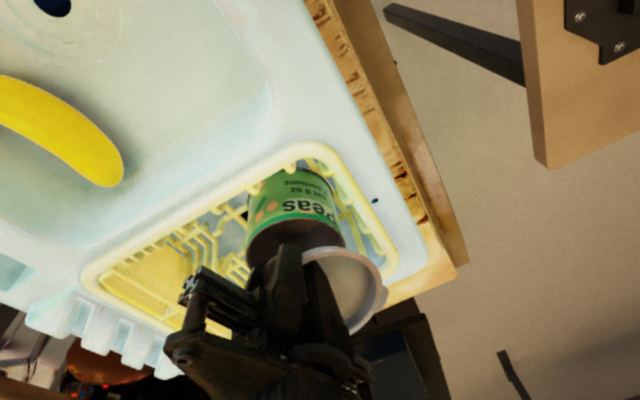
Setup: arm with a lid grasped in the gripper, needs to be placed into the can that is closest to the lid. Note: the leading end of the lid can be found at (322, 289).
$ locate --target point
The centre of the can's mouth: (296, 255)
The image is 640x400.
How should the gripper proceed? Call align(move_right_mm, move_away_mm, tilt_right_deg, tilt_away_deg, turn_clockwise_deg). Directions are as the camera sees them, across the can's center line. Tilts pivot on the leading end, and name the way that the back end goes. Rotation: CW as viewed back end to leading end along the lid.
align(-12.5, -2.0, -8, 12, 0)
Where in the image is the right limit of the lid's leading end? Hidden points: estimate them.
(369, 277)
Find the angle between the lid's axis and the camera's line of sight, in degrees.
42.9°
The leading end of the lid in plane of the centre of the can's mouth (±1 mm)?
No
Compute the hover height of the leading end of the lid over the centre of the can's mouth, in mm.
27 mm
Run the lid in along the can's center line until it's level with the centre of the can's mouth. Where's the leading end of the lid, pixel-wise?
(316, 255)
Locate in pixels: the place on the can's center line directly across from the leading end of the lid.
(300, 290)
